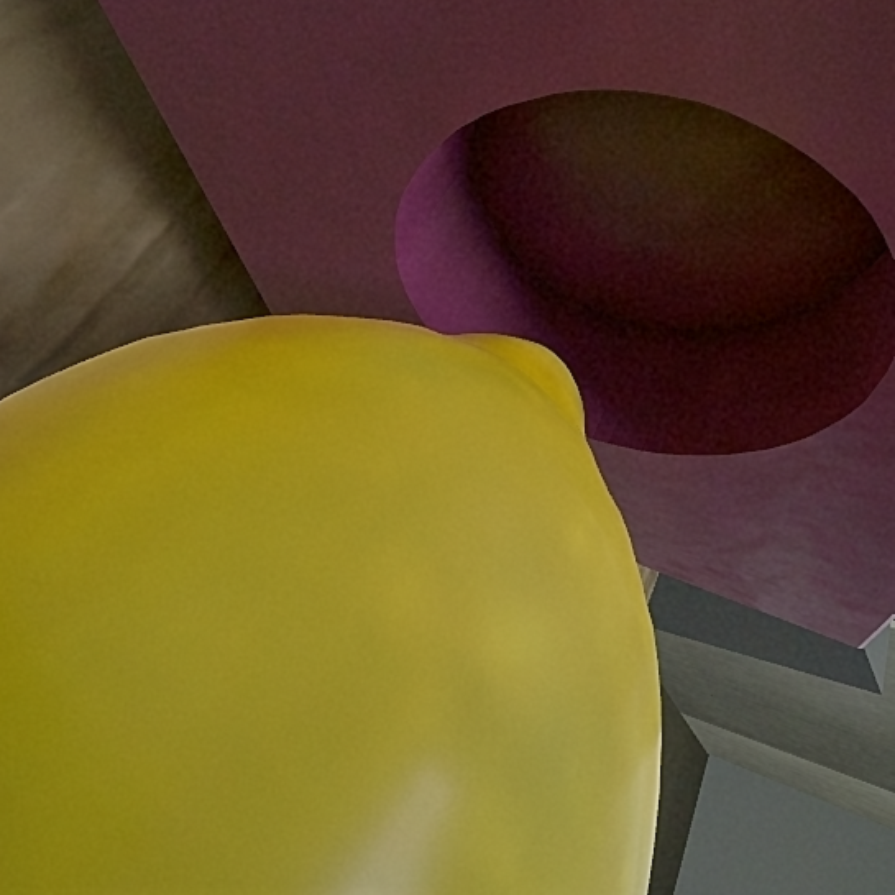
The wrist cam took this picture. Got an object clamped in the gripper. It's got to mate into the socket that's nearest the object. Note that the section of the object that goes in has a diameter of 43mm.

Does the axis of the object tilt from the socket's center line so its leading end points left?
no
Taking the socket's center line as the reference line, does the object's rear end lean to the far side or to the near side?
far side
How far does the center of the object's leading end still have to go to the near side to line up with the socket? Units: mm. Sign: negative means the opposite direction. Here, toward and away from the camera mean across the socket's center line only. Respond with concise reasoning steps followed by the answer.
Leading end at (547, 358), socket at (597, 313)
Gap along the axis ≈ 5.5 mm
Pushed straight in, it lands at (567, 318)
Its miss has a component of 15.9 px to the far side
Scale that way ≈ 6.85 px/mm
Offset = 15.9 / 6.85 = 2.3 mm
Answer: +2.3
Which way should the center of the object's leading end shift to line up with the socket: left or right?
right
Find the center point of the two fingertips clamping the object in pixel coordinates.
(146, 706)
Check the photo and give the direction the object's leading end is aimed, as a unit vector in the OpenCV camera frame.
[0.67, -0.66, 0.33]
